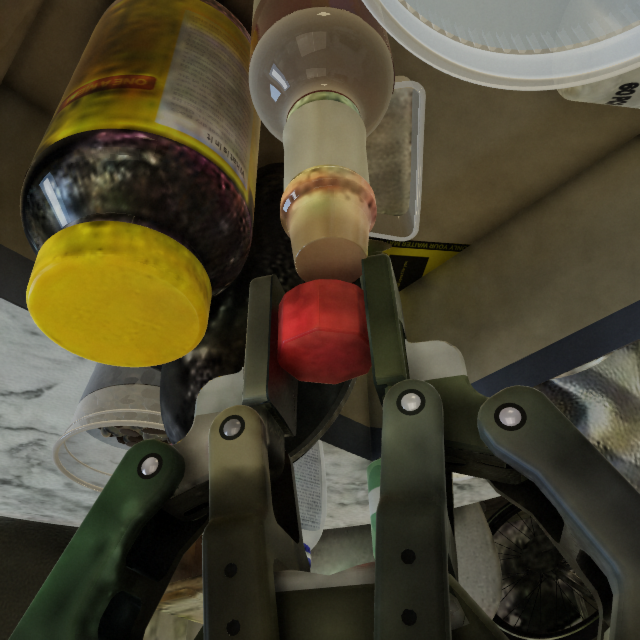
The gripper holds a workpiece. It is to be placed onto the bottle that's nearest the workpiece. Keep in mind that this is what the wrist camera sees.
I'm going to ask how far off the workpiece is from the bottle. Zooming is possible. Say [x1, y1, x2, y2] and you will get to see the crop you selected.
[230, 190, 410, 370]
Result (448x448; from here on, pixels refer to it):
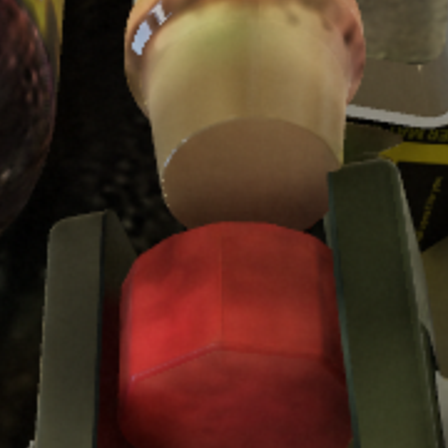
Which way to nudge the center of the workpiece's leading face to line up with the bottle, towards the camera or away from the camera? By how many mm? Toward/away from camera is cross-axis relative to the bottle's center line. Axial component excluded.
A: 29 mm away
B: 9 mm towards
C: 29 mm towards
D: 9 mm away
B
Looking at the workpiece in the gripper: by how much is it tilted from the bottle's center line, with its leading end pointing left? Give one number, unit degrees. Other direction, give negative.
-1
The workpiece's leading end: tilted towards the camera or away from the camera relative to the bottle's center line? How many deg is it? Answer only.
towards, 3 degrees
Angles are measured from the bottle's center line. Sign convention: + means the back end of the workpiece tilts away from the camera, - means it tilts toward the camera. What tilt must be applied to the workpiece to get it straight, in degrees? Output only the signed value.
-3
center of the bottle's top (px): (251, 184)
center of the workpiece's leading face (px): (239, 299)
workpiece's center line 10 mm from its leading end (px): (241, 381)
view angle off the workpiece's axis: 53 degrees
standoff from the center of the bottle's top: 7 mm
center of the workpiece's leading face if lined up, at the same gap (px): (254, 236)
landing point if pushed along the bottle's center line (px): (236, 248)
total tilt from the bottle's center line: 3 degrees
